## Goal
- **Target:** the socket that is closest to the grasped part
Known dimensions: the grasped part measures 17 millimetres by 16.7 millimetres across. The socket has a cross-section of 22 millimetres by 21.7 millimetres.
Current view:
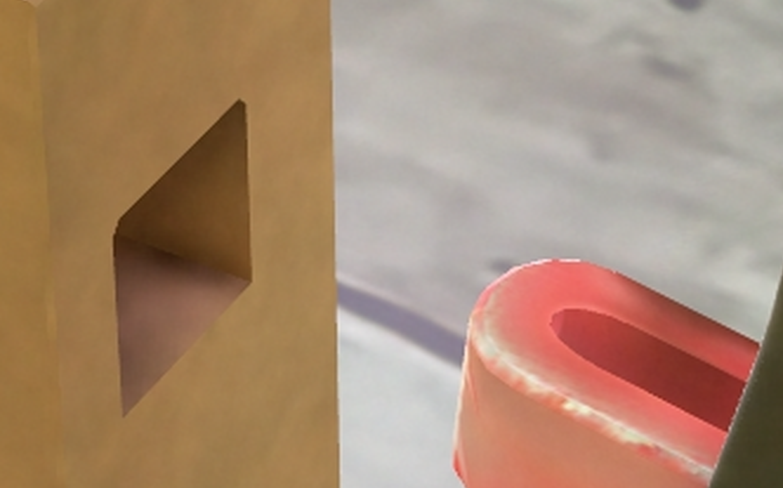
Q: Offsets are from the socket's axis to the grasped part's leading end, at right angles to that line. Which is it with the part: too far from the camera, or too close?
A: Too close to the camera, 1.2 mm.
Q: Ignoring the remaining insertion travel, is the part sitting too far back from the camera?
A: No.
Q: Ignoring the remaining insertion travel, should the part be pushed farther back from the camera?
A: Yes.
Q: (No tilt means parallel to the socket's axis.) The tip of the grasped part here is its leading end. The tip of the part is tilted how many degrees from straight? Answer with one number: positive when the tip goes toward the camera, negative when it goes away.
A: +5°
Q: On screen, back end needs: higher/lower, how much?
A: Higher, 7°
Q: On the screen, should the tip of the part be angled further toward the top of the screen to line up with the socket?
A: No
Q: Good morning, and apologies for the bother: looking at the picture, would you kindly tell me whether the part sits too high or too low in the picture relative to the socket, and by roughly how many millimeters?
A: Too high, by 1.1 mm
